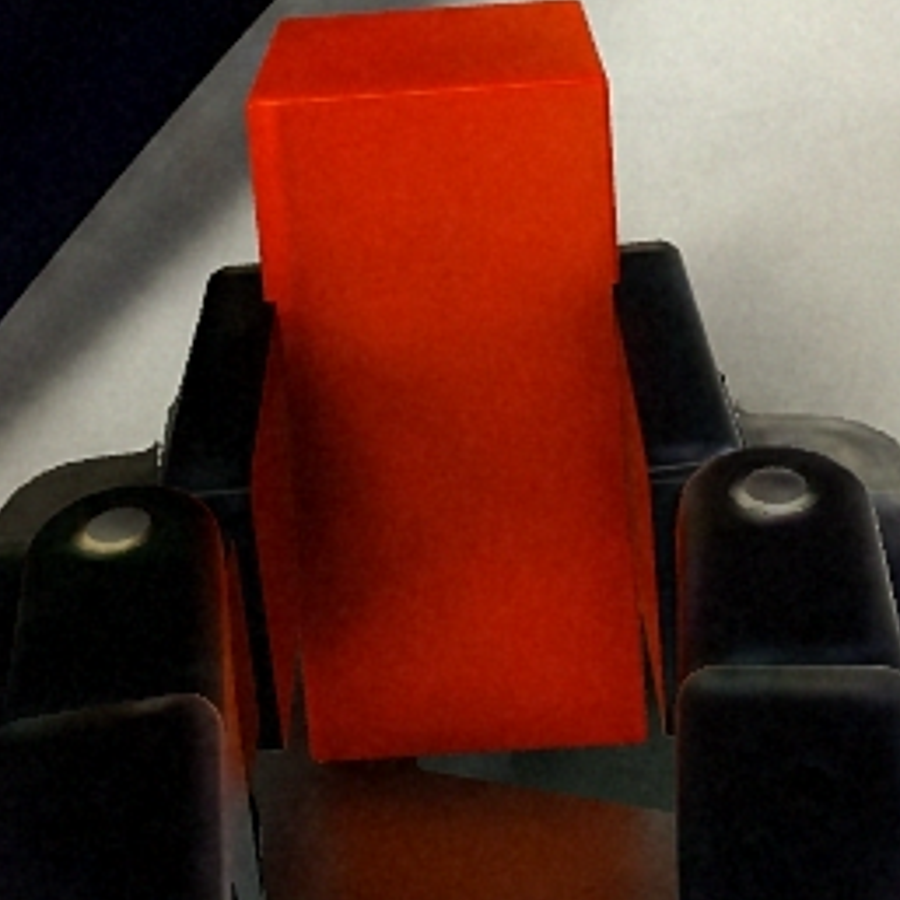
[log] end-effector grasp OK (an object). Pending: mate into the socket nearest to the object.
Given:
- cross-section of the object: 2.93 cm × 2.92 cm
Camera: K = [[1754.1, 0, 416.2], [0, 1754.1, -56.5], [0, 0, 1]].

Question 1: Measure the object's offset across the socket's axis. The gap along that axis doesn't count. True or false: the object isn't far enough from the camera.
False
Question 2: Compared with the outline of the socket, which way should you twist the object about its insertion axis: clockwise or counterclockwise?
Twist it clockwise.
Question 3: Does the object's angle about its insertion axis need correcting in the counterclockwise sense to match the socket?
No.
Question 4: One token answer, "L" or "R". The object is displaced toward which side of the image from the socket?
L
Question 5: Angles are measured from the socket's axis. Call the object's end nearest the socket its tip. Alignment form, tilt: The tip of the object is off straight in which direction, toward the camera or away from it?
The tip is off straight by 4° toward the camera.
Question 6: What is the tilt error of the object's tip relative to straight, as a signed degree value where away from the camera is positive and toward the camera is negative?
-4°
